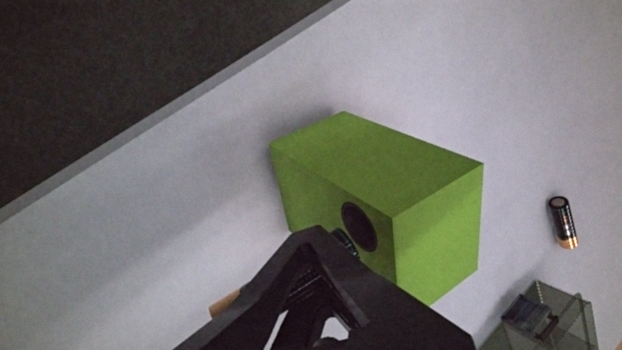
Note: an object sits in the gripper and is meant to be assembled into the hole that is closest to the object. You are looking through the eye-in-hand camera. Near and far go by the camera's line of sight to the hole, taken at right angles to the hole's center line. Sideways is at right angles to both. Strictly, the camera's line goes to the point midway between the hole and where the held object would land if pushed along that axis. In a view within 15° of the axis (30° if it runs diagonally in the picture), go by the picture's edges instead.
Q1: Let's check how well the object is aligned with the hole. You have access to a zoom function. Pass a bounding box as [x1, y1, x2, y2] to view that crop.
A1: [290, 200, 410, 320]
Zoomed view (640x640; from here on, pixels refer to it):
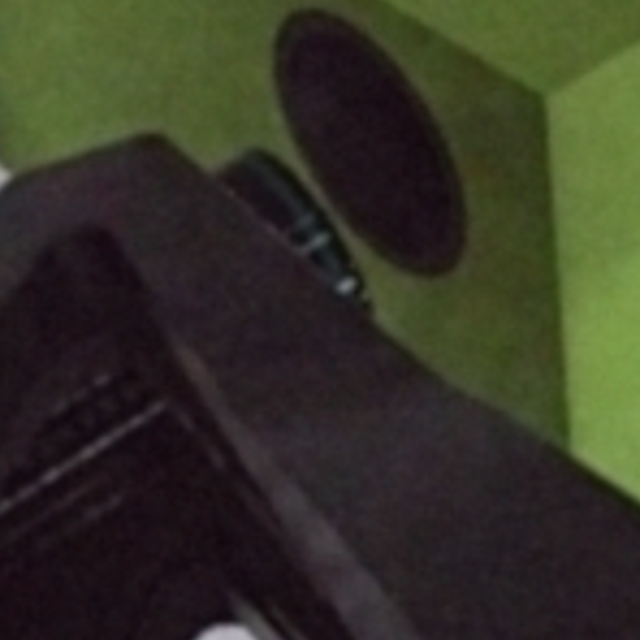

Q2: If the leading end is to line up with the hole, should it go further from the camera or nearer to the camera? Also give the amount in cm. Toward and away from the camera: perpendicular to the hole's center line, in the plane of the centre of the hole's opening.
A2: nearer, 0.34 cm

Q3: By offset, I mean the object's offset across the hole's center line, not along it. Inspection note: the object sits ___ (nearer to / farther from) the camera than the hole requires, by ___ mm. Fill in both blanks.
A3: Farther from, 3.4 mm

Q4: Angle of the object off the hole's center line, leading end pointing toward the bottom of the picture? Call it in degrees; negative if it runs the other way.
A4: -1

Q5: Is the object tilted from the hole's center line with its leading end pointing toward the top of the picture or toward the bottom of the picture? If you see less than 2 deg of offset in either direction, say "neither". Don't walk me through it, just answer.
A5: neither

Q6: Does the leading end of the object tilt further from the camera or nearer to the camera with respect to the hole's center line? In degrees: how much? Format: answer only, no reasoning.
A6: nearer, 11 deg

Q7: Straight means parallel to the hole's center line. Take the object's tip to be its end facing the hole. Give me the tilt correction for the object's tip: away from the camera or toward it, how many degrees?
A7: Away from the camera, 11°

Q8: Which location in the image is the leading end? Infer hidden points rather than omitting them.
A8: (316, 236)

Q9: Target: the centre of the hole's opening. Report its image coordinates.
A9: (365, 143)

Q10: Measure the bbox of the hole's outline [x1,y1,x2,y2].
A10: [286, 30, 450, 256]

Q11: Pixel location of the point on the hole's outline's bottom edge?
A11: (432, 254)

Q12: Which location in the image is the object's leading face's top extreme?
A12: (256, 141)

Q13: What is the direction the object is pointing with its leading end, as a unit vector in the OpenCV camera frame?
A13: [0.84, -0.48, 0.24]

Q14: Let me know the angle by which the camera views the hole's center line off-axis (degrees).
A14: 63 deg

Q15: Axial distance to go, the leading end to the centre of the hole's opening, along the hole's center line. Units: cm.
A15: 0.47 cm

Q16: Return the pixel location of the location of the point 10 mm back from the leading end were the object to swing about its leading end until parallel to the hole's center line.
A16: (188, 313)
